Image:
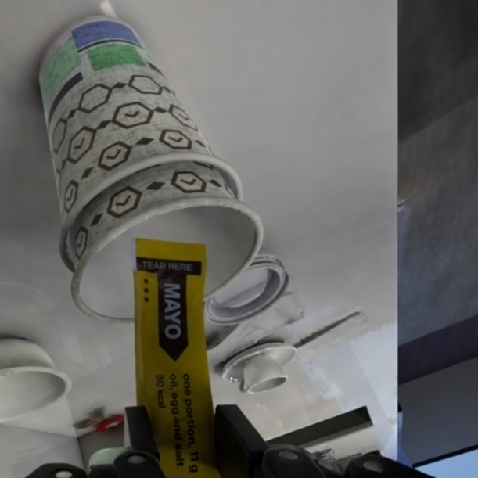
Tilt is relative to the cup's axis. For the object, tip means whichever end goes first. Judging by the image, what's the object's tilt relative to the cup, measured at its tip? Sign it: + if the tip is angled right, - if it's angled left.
15°

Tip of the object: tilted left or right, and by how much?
Right by 15°

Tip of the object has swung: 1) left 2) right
2

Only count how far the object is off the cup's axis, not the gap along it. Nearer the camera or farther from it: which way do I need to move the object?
Farther from it.

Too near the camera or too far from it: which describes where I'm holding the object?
Too near the camera.

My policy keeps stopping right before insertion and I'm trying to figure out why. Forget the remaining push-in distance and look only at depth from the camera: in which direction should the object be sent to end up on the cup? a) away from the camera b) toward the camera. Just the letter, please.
a
